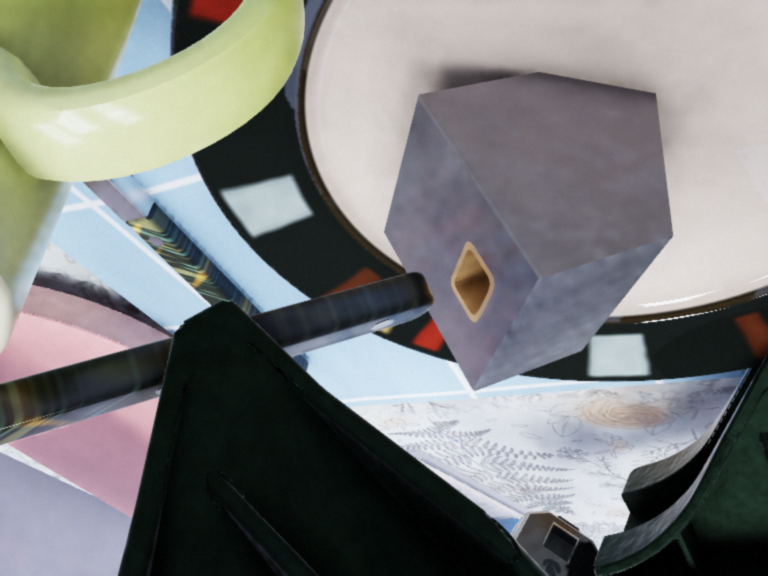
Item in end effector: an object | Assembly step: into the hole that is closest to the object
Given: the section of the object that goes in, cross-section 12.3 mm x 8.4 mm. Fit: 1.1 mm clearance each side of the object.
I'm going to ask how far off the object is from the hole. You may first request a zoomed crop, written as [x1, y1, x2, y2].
[260, 150, 550, 440]
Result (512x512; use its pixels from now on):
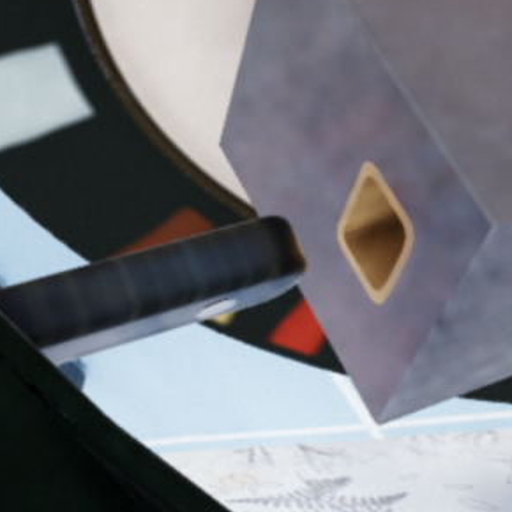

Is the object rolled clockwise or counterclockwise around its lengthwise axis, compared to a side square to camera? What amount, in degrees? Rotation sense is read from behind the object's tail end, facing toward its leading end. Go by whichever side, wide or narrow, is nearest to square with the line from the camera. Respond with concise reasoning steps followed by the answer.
Across its leading end, its midline runs from (280,223) to (305,280)
Square to the camera, that would run from (284,221) to (301,282)
So it's rolled about 16° counterclockwise
Answer: 16 degrees counterclockwise

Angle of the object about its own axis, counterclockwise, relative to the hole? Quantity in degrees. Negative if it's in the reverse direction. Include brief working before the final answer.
Across its leading end, its midline runs from (280,223) to (305,280)
Matched to the hole, that would run from (278,227) to (307,276)
So it's rolled about 13° clockwise
Answer: -13

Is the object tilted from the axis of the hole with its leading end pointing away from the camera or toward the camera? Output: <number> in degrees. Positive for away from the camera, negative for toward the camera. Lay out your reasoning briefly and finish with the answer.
Leading end at (293,251)
20 mm back along its center line: (153,291)
If it were straight, that would be at (150,295)
The difference has a component of 2.9 px toward the camera
At about 2.46 px/mm, that's 2.9 / 2.46 = 1.2 mm
Its tail end leans asin(1.2 / 20) = 3° that way, so its leading end points away from the camera
Answer: +3

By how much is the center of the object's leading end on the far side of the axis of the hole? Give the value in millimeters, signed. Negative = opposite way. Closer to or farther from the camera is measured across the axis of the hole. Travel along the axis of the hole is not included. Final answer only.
+4.5

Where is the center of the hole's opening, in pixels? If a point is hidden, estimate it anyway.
(373,235)

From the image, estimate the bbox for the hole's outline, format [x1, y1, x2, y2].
[340, 169, 410, 298]

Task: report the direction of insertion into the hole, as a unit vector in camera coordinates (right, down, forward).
[0.89, -0.27, 0.36]

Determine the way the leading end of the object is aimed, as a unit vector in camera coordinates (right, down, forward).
[0.88, -0.24, 0.41]

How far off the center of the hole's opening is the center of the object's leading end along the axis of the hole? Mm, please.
9.4 mm

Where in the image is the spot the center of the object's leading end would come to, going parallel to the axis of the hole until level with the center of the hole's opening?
(355,232)
